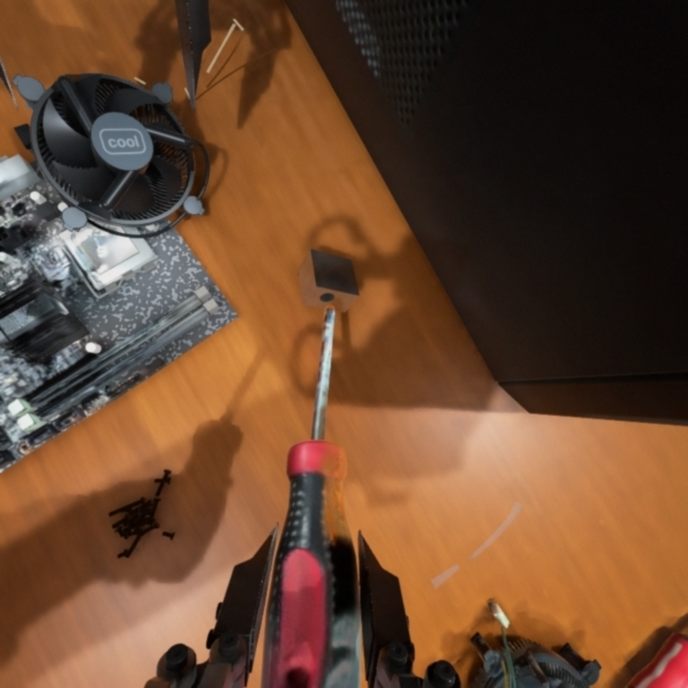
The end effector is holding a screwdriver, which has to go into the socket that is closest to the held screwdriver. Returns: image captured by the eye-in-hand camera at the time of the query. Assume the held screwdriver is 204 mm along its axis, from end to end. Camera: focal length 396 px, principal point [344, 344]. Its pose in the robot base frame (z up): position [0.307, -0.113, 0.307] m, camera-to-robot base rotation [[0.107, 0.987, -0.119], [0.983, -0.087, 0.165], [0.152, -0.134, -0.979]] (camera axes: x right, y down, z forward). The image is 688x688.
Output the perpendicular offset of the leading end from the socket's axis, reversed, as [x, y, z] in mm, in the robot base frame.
[5.3, 1.5, -12.5]
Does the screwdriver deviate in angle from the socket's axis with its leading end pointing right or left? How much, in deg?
right, 9 degrees
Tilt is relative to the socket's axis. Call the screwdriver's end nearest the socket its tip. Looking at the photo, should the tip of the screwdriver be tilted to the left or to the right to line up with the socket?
To the left.
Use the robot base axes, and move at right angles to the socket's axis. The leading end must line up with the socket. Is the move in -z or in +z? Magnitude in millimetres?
-z, 12.5 mm
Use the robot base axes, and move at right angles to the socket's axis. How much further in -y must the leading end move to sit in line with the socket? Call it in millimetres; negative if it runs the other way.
-1.5
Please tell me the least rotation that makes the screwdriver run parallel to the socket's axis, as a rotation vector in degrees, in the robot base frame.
[-4, 4, 9]
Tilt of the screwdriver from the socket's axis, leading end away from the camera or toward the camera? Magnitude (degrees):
away, 6 degrees
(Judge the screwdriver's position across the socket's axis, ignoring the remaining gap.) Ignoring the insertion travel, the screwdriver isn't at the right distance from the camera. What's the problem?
It's too close to the camera.
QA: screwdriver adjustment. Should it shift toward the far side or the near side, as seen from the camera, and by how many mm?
Far side, 13.6 mm
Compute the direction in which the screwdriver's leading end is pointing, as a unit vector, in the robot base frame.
[-0.88, 0.17, -0.45]
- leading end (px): [329, 307]
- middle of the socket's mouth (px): [327, 297]
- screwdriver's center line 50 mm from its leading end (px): [327, 373]
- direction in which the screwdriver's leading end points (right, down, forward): [0.01, -0.82, 0.57]
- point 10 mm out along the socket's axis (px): [329, 309]
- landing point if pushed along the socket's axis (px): [326, 285]
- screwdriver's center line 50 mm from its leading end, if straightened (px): [341, 376]
